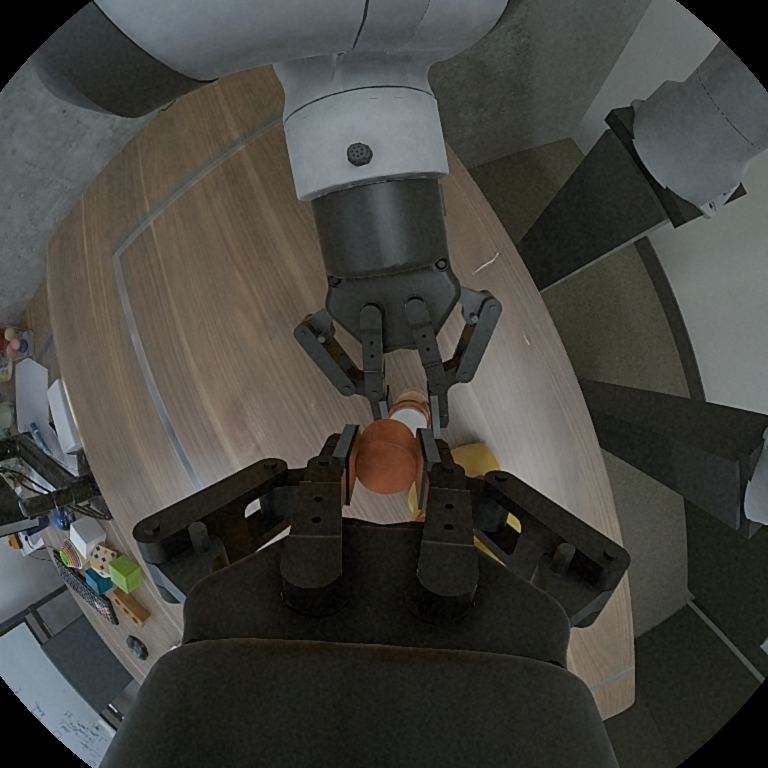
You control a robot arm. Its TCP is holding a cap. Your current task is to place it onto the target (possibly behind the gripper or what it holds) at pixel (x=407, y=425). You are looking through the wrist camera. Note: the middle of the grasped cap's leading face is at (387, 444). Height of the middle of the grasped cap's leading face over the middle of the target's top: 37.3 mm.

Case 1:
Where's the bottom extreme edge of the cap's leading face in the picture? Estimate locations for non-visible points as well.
(387, 469)
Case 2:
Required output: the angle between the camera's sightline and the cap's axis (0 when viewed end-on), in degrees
25.3
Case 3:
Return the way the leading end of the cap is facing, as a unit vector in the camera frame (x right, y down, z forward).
[0.03, -0.26, 0.97]
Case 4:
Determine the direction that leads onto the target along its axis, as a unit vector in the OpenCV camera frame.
[0.13, -0.09, 0.99]
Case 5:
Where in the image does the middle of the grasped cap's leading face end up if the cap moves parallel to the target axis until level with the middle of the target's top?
(395, 428)
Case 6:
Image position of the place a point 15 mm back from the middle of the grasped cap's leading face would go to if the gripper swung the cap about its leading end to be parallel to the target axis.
(383, 453)
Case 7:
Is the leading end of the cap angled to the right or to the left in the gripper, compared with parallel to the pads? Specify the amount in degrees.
0.4° left
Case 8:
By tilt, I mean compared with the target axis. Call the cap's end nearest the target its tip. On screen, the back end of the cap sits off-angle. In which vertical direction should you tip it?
Up
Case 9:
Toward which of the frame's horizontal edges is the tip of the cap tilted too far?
Toward the top edge
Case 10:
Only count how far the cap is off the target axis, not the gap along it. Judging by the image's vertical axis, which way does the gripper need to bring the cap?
Up
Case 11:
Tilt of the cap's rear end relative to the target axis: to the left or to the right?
Right
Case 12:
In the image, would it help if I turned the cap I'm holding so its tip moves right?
Yes
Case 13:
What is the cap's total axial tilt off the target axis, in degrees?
11.5
